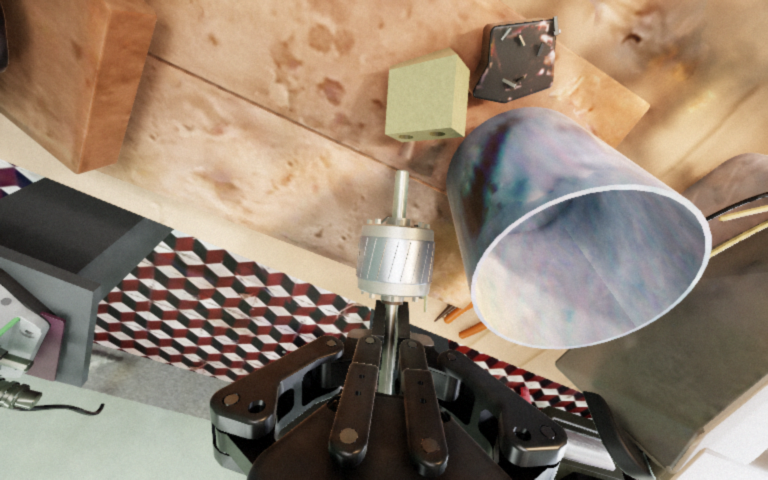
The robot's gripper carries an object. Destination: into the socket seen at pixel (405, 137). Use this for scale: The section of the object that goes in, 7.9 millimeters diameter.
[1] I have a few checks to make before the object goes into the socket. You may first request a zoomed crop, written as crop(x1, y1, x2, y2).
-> crop(350, 130, 480, 260)
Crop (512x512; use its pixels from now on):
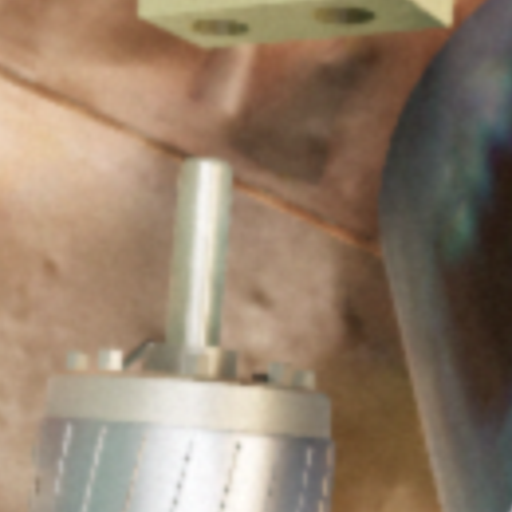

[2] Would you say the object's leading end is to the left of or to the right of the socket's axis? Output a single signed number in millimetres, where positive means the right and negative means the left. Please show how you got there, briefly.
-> Leading end at (207, 163), socket at (218, 27)
Gap along the axis ≈ 18.3 mm
Pushed straight in, it lands at (215, 39)
Its miss has a component of 1.9 px to the left
Scale that way ≈ 6.82 px/mm
Offset = 1.9 / 6.82 = 0.3 mm
Final answer: -0.3

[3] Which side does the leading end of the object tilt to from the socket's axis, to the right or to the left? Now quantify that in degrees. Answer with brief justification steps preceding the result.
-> Leading end at (207, 163)
30 mm back along its center line: (190, 362)
If it were straight, that would be at (193, 362)
The difference has a component of 2.4 px to the left
At about 6.63 px/mm, that's 2.4 / 6.63 = 0.4 mm
Its rear end leans asin(0.4 / 30) = 1° that way, so its leading end points to the right
Final answer: right, 1°

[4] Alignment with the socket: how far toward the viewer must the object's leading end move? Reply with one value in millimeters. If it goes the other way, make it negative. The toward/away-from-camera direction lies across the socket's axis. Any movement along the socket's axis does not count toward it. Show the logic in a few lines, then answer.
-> Leading end at (207, 163), socket at (218, 27)
Gap along the axis ≈ 18.3 mm
Pushed straight in, it lands at (215, 39)
Its miss has a component of 12.0 px away from the viewer
Scale that way ≈ 1.73 px/mm
Offset = 12.0 / 1.73 = 6.9 mm
Final answer: 6.9

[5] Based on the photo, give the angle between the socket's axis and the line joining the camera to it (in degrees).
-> 76°

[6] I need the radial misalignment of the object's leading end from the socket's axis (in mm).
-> 6.9 mm

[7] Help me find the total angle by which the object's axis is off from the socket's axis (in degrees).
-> 4°
